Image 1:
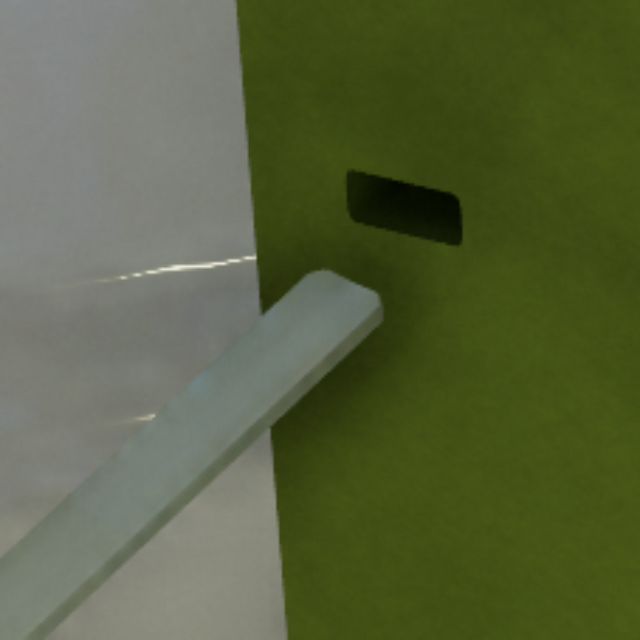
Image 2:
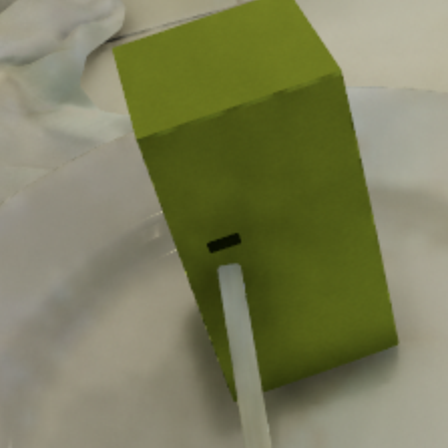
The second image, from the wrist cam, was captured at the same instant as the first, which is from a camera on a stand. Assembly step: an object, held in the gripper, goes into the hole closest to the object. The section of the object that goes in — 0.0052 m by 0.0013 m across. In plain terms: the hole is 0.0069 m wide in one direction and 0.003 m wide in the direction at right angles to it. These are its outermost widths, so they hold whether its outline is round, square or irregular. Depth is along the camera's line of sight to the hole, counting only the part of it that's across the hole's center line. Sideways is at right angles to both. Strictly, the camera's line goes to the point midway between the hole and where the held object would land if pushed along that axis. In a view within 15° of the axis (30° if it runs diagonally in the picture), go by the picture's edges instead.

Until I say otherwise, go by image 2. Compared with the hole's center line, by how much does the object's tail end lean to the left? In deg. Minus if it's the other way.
8.5

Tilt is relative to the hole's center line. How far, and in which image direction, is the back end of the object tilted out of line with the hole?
8.5° to the left

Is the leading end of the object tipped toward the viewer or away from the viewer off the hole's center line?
toward

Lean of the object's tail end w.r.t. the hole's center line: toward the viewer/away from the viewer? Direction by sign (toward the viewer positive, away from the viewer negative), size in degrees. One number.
-13.9

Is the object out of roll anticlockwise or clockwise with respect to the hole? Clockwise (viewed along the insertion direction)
clockwise

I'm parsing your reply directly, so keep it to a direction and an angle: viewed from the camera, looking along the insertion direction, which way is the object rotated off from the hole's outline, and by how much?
clockwise 5.8°

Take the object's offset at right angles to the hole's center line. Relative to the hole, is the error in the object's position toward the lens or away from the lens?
Away from the lens

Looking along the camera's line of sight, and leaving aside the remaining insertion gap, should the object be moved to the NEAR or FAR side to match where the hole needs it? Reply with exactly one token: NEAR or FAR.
NEAR
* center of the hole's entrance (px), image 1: (403, 208)
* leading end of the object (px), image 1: (353, 290)
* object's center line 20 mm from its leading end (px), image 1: (90, 529)
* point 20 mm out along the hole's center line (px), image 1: (176, 377)
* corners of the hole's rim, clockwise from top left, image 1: (344, 167), (460, 195), (463, 248), (348, 220)
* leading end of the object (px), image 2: (228, 266)
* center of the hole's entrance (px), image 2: (224, 243)
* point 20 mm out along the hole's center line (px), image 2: (245, 305)
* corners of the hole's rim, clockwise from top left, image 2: (206, 243), (238, 232), (241, 243), (209, 253)
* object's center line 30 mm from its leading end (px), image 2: (248, 395)
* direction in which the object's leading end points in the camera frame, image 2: [-0.09, -0.73, 0.68]
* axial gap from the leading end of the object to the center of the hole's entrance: 4.0 mm
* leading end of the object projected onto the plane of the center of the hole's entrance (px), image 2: (224, 254)
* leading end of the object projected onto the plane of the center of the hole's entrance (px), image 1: (397, 256)

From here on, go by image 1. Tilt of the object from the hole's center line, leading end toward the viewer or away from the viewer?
toward

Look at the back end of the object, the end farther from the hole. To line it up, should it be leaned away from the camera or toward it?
Toward it
